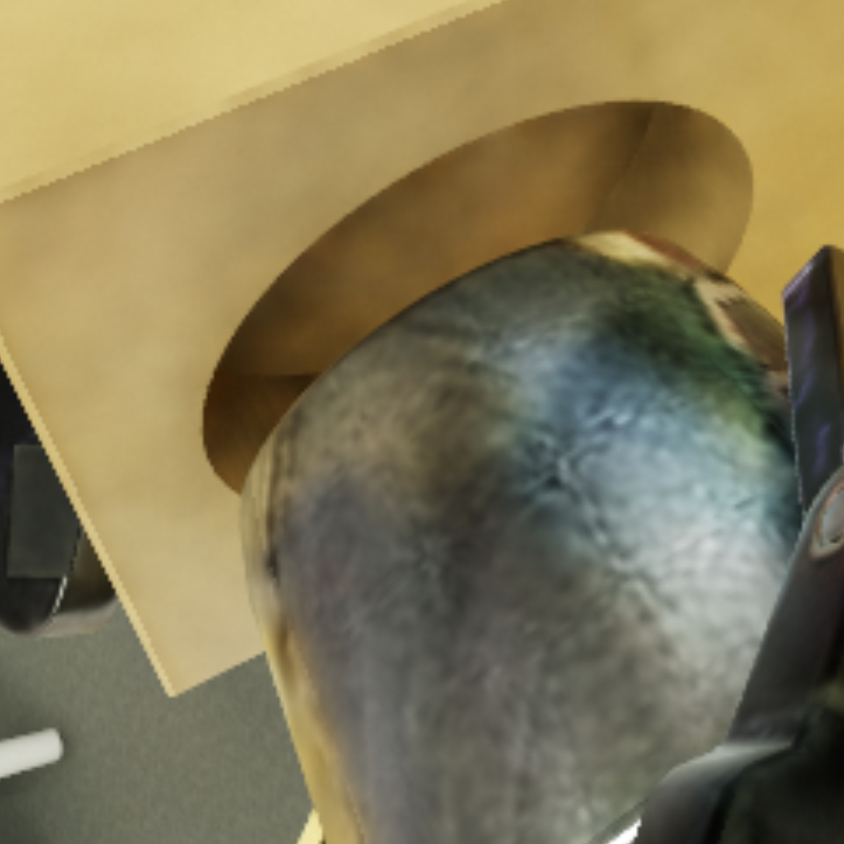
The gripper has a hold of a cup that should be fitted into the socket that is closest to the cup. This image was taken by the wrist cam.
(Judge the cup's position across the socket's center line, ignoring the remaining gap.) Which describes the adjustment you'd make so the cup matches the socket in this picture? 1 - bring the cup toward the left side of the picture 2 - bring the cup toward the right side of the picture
2
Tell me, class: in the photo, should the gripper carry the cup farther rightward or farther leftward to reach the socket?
It should carry it farther rightward.
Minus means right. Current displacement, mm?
6 mm
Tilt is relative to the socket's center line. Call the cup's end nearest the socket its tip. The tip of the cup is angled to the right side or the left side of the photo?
It is angled to the left side.
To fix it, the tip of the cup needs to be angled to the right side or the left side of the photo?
It needs to be angled to the right side.
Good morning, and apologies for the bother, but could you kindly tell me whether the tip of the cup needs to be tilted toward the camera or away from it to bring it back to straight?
Away
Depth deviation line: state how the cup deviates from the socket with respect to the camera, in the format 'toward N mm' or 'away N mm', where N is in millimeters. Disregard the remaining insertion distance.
away 1 mm
